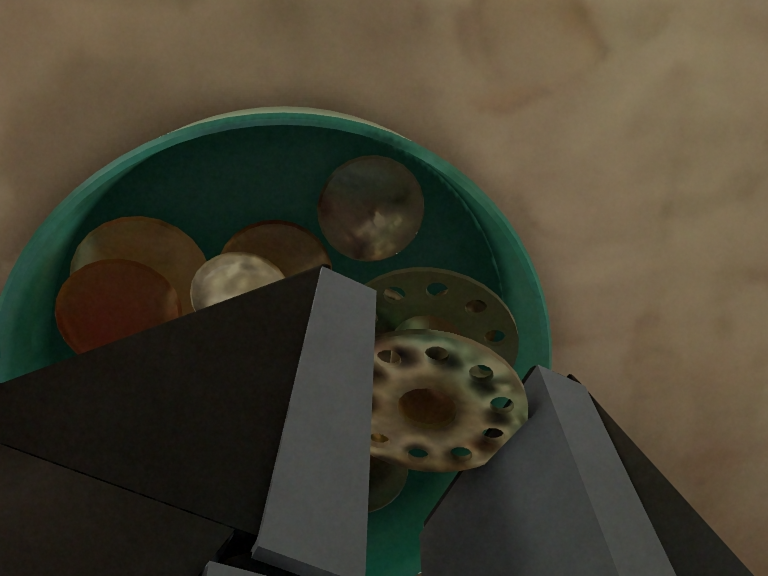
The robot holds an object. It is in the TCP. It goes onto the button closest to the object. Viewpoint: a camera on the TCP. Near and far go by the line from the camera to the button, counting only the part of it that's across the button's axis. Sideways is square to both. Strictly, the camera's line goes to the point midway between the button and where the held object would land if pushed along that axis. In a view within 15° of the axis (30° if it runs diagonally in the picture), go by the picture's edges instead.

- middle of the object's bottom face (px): (428, 338)
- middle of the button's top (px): (372, 211)
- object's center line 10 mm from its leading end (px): (423, 402)
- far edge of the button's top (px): (398, 255)
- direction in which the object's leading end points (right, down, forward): [0.11, -0.60, 0.79]
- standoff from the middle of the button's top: 37.1 mm
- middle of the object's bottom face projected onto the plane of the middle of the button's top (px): (379, 248)
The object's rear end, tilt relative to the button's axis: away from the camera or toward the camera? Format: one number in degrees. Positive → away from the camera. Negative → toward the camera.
8
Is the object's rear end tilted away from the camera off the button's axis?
yes
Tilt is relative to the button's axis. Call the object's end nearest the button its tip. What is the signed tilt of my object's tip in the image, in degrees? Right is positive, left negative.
22°
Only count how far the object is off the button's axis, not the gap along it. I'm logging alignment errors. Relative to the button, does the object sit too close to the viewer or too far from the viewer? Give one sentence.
It sits too far from the viewer.
